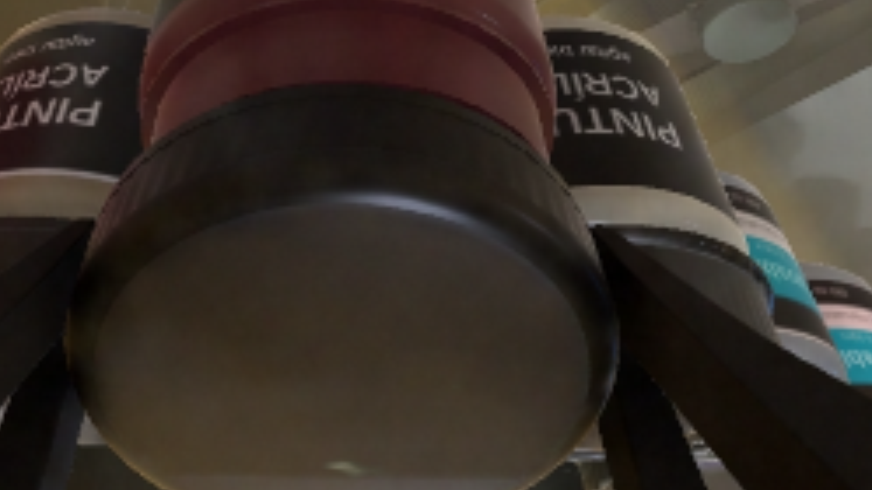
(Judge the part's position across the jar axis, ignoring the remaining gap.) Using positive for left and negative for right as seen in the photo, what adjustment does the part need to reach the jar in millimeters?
-1 mm
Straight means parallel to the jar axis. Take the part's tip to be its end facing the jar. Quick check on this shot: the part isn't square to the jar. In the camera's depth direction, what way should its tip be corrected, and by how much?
Toward the camera, 14.2°
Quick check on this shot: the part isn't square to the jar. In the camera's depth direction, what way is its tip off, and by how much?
Away from the camera, 14.2°
